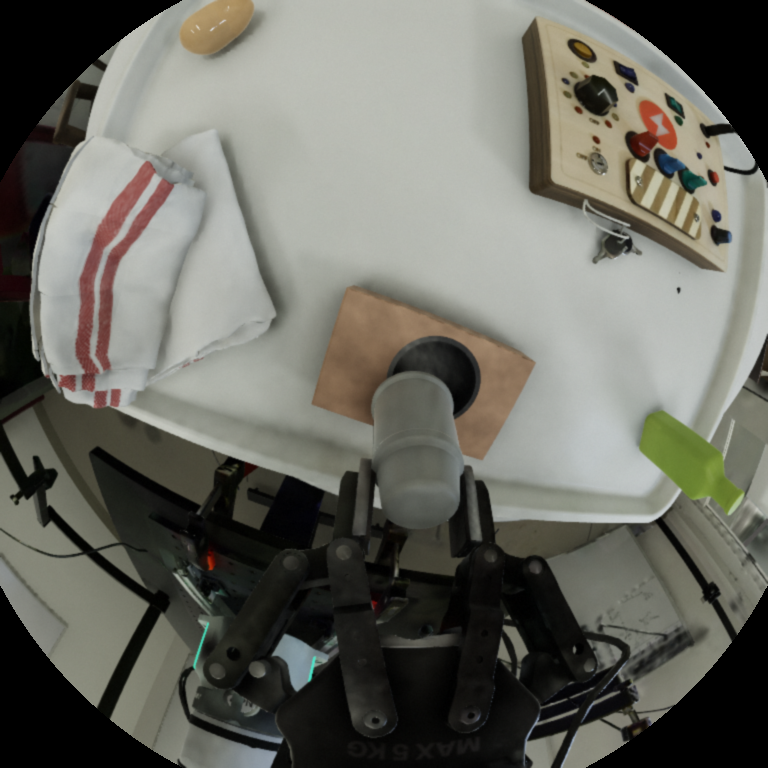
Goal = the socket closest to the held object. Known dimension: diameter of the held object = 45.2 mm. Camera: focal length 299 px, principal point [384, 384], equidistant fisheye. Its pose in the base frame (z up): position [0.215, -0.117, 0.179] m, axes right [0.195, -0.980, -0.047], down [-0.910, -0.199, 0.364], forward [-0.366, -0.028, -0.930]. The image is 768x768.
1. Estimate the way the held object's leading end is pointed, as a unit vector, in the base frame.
[0.11, 0.04, -0.99]

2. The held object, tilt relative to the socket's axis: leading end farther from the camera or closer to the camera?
closer

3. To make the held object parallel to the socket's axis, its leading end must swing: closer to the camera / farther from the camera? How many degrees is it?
farther, 7 deg

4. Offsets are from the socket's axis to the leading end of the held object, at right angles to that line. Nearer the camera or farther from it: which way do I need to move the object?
Nearer the camera.

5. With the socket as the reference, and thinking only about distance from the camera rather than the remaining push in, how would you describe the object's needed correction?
Closer to the camera

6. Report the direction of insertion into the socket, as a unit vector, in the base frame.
[0.00, 0.00, -1.00]

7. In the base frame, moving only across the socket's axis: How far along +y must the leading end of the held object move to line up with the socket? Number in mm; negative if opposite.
-10
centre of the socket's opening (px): [434, 382]
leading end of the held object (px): [412, 407]
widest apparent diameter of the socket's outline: 84 px
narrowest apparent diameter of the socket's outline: 78 px
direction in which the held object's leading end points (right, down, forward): [0.03, -0.47, 0.88]
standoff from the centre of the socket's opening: 9 mm
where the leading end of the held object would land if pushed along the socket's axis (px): [411, 400]
